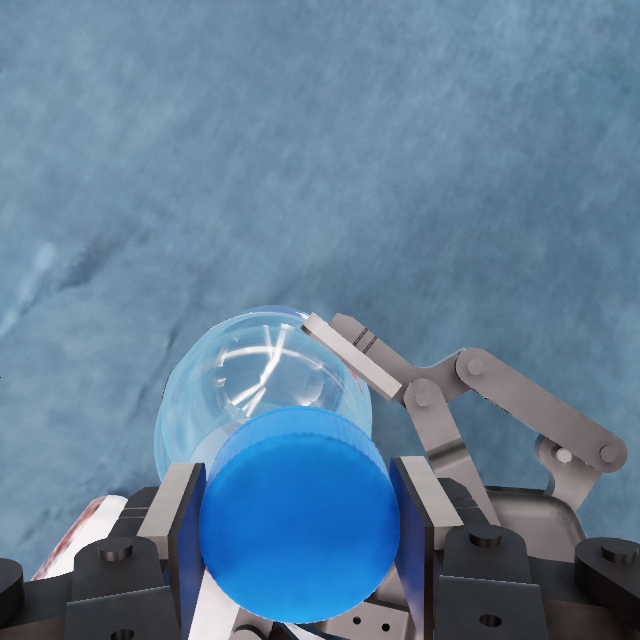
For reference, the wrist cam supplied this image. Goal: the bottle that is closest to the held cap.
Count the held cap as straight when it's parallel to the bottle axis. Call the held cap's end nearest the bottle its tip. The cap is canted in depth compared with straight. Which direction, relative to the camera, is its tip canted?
Toward the camera

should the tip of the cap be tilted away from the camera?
yes

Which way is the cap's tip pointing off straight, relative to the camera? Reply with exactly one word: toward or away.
toward

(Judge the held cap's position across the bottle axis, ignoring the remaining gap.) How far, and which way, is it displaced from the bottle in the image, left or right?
10 mm right

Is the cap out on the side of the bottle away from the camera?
No

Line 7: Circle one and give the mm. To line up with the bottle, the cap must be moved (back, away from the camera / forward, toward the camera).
Back, away from the camera, 1 mm
